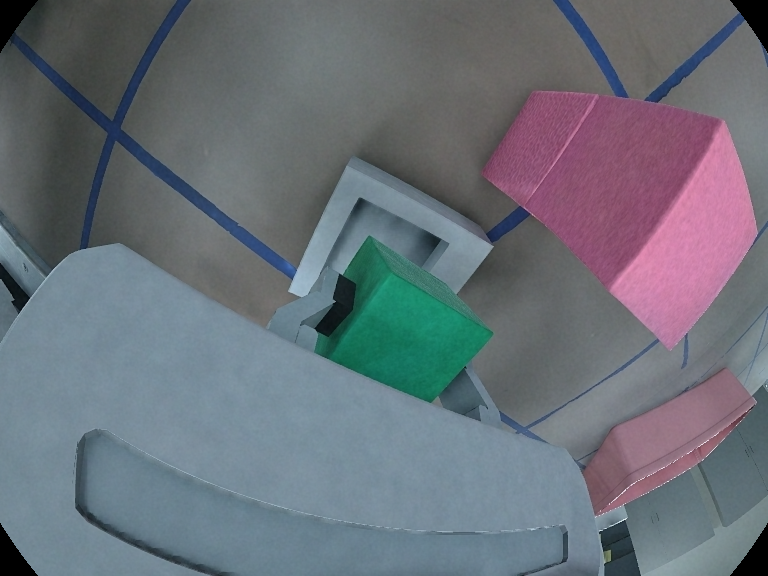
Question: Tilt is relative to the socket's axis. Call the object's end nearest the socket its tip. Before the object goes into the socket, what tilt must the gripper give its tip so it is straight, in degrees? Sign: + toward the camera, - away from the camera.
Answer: +12°
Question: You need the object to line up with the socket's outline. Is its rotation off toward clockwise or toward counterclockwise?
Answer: It's off toward clockwise.
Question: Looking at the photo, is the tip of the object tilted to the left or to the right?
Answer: To the left.
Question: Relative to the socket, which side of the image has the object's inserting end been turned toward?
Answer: Left
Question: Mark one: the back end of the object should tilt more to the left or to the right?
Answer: left
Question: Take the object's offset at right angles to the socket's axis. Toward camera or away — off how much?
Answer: 10.1 mm away from the camera.
